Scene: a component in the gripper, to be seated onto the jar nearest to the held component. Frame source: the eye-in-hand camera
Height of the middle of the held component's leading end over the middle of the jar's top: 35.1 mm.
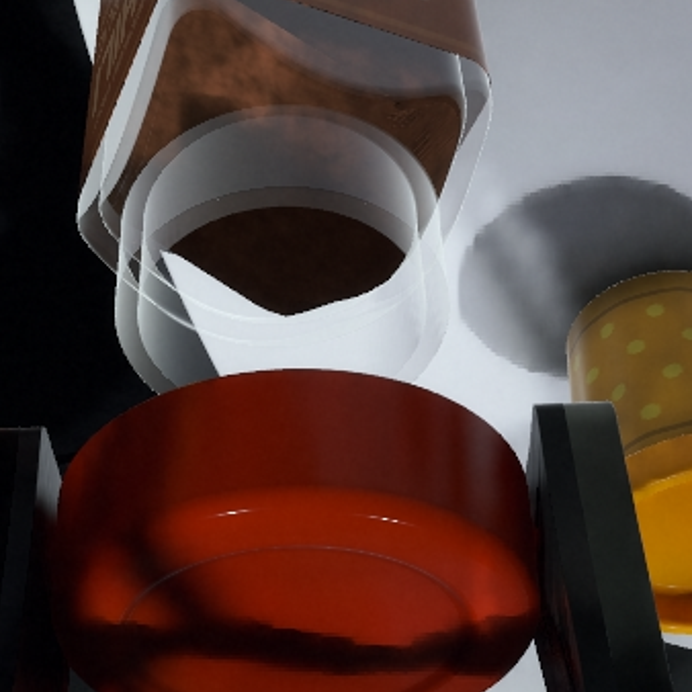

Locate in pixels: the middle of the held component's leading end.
(291, 511)
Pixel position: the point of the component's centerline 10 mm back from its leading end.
(294, 603)
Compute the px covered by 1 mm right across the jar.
8.8
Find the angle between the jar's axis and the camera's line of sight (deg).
43.3°
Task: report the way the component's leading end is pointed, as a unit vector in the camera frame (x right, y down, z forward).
[0.00, -0.79, 0.62]
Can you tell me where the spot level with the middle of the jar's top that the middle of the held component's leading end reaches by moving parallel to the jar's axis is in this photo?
(284, 266)
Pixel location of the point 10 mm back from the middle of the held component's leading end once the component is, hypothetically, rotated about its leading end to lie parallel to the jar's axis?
(294, 596)
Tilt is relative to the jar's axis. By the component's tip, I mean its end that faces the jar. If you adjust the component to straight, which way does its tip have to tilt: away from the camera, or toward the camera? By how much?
Away from the camera, 6.5 degrees
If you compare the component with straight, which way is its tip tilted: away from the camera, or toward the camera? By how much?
Toward the camera, 6.5 degrees
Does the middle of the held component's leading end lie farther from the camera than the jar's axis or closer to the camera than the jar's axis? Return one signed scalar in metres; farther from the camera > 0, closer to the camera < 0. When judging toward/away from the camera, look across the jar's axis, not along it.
-0.0080
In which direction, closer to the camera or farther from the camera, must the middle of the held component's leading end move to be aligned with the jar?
Farther
